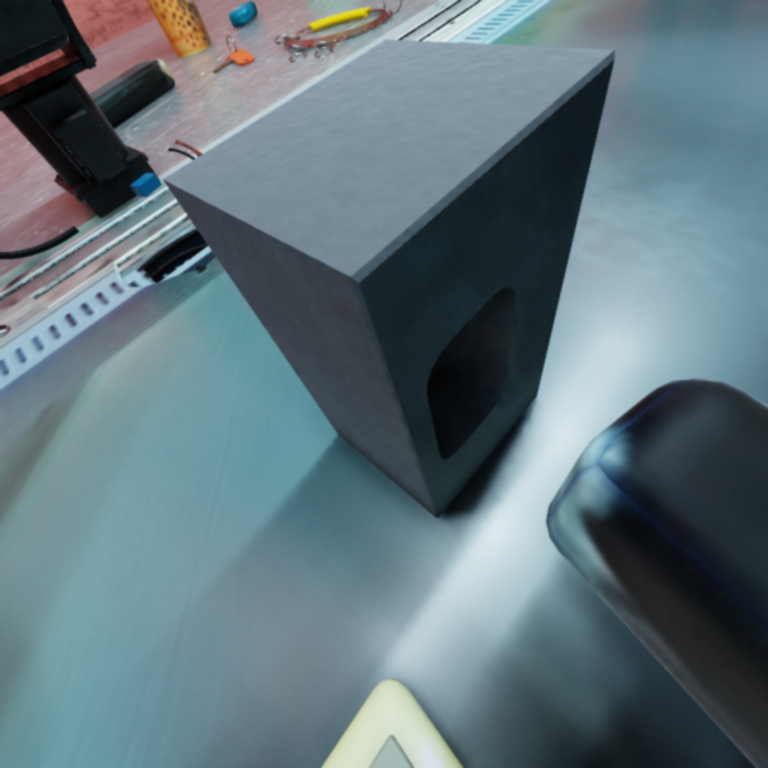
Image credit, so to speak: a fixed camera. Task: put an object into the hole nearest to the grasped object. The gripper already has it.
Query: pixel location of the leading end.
(594, 453)

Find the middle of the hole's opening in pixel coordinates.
(474, 385)

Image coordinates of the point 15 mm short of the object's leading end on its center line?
(670, 519)

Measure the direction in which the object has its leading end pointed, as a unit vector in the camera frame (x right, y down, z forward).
[-0.55, -0.64, 0.54]

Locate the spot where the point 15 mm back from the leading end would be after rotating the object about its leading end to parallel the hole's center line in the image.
(683, 505)

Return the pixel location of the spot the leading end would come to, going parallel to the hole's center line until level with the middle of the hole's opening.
(471, 380)

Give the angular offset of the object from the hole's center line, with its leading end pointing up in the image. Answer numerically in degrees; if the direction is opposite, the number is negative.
12

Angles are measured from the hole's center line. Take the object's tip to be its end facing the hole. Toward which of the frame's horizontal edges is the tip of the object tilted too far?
Toward the top edge

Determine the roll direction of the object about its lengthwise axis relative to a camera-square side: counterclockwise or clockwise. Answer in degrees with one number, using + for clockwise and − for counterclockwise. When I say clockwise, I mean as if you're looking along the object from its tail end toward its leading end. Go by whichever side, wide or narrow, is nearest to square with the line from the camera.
27

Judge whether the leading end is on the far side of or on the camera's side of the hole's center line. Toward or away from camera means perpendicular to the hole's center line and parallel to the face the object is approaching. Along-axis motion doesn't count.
Camera's side

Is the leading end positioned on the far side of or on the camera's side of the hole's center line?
Camera's side

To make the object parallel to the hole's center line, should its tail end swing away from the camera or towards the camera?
Away

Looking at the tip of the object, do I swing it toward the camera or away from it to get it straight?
Toward
